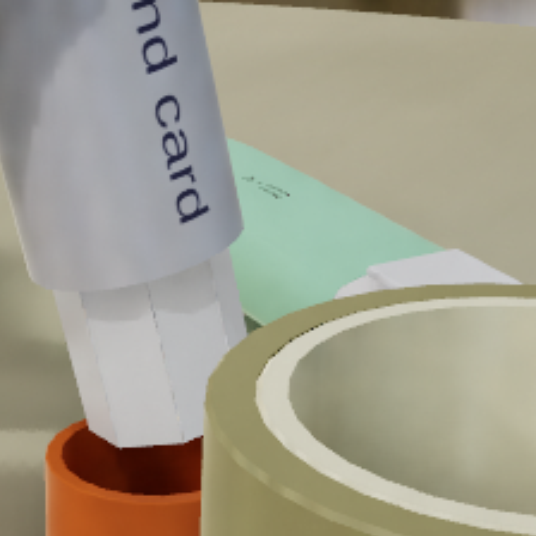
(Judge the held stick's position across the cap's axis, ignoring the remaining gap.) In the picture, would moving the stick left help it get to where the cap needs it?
Yes
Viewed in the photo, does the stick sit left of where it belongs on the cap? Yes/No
No
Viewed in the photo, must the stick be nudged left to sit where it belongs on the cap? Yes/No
Yes
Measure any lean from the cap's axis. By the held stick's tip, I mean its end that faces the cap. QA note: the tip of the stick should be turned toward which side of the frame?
Left
